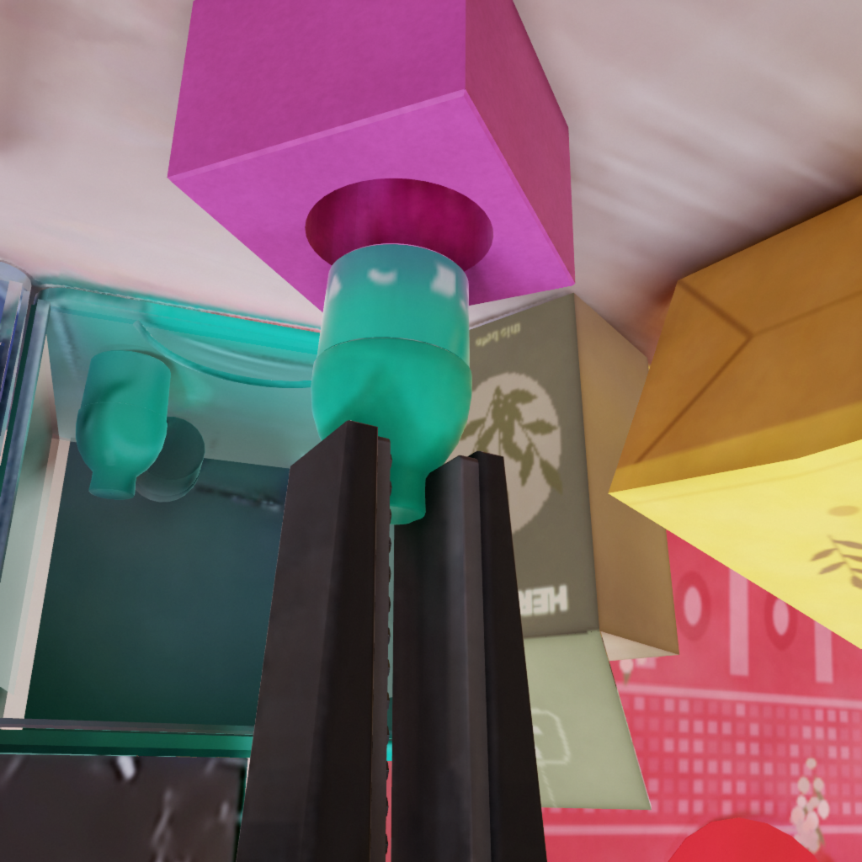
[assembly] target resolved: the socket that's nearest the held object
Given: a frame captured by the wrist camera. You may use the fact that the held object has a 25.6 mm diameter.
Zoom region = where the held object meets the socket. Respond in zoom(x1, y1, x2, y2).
zoom(230, 80, 580, 430)
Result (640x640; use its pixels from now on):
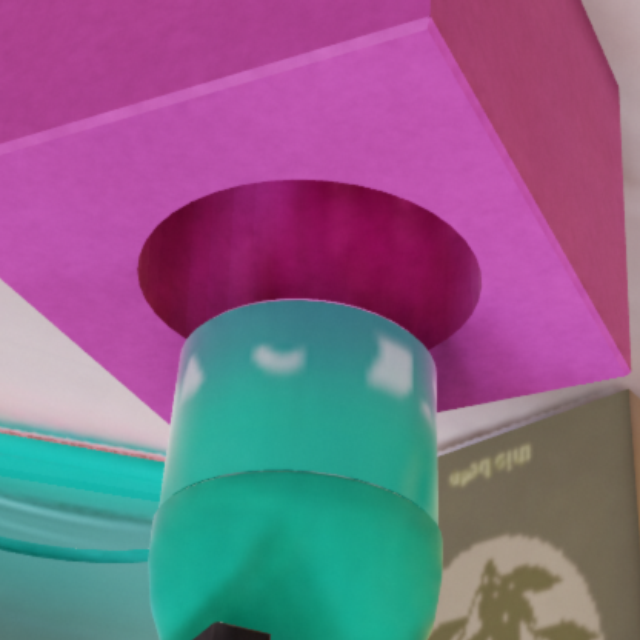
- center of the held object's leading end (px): [308, 364]
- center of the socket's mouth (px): [310, 285]
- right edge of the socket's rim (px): [480, 293]
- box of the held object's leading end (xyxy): [180, 293, 435, 424]
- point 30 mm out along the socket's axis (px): [299, 587]
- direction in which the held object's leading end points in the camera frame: [0.04, -0.94, 0.35]
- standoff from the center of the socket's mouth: 6.6 mm
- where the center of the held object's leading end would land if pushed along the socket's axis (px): [311, 302]
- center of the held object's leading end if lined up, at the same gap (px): [307, 348]
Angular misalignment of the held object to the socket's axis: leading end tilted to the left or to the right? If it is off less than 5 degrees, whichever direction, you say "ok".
ok
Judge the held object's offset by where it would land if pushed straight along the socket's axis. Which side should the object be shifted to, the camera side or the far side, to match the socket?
The camera side, 2.8 mm.
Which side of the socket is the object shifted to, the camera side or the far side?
The far side, 2.8 mm.
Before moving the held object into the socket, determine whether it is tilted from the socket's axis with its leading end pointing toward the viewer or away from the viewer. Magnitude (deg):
0 degrees
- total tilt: 1 degree
